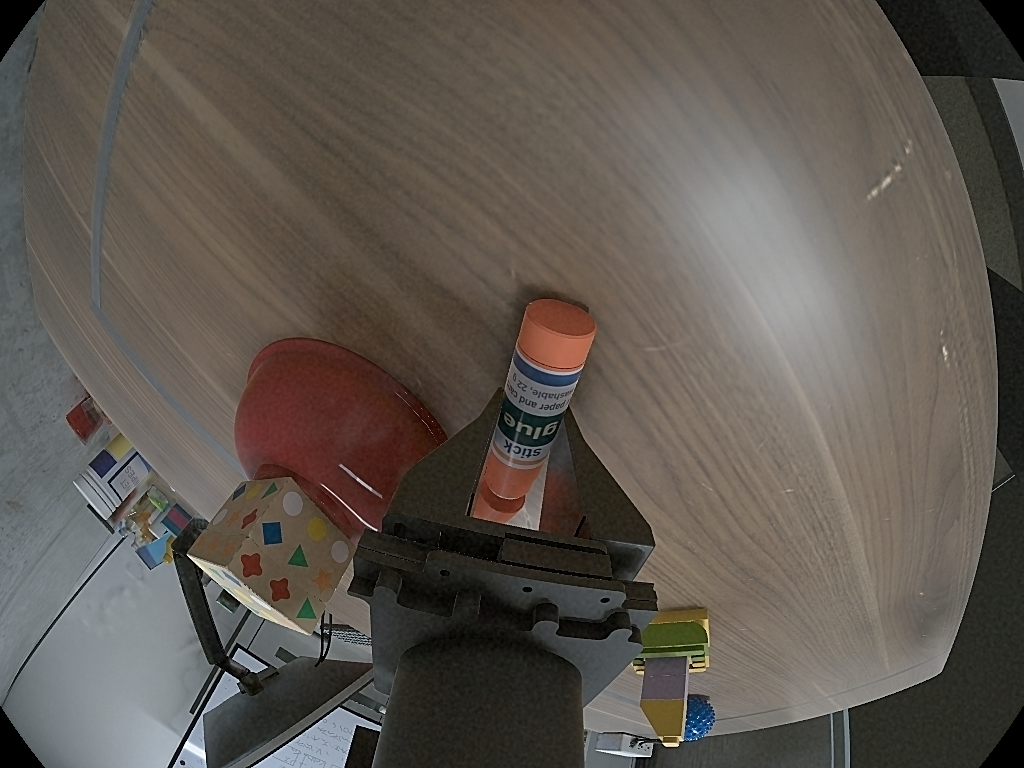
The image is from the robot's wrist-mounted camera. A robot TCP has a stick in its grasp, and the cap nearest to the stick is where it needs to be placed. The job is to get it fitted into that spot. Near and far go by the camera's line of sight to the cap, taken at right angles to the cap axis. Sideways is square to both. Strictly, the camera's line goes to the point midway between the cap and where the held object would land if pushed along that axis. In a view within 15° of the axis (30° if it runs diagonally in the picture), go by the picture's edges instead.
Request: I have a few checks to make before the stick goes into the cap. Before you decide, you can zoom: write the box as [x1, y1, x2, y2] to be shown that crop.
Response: [410, 320, 640, 550]
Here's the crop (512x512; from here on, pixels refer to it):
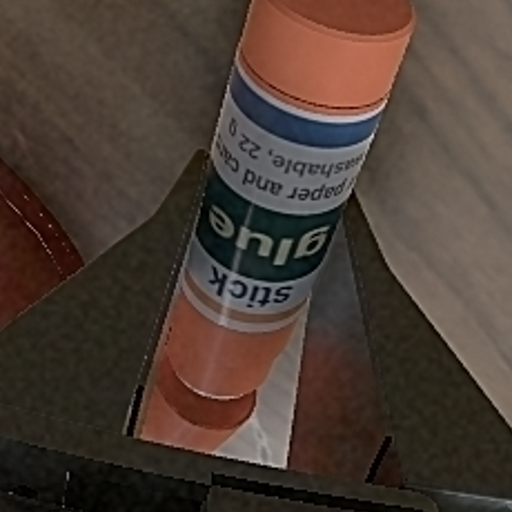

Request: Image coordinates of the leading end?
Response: [216, 362]

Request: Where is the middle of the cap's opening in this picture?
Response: [206, 379]

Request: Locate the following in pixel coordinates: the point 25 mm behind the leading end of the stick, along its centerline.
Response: [241, 289]

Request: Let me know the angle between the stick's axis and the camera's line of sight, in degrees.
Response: 39

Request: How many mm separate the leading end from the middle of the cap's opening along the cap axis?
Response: 4.8 mm

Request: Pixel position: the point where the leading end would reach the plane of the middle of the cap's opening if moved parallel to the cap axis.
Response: [207, 373]

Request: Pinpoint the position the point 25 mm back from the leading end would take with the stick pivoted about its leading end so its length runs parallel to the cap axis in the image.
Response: [271, 302]

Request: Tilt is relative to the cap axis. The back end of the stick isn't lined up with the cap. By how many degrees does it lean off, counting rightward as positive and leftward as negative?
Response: -15°

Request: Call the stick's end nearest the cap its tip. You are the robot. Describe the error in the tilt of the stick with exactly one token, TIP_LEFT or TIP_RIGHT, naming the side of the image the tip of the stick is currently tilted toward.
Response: TIP_RIGHT
